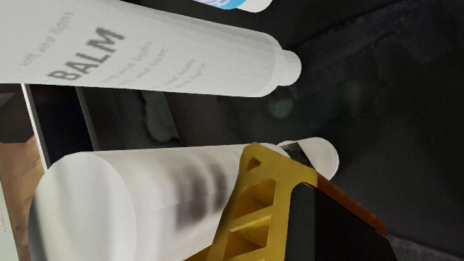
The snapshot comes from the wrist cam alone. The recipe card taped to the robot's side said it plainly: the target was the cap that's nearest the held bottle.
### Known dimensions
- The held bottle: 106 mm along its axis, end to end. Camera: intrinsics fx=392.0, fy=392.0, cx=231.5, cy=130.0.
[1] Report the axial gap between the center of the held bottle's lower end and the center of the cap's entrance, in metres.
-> 0.0019
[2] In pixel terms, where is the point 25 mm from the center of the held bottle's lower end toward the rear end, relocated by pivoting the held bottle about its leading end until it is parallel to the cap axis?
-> (254, 178)
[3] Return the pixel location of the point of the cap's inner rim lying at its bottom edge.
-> (297, 190)
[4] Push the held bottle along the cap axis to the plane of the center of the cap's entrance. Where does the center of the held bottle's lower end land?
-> (291, 168)
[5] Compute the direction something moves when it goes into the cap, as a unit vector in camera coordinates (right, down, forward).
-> [0.62, -0.07, 0.78]
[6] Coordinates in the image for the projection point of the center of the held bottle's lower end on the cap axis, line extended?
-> (289, 169)
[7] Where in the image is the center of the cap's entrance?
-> (291, 168)
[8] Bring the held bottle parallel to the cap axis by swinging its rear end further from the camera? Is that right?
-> Yes
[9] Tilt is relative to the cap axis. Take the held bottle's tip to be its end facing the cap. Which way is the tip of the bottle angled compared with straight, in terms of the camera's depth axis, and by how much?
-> Away from the camera, 9°
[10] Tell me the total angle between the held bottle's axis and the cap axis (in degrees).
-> 9
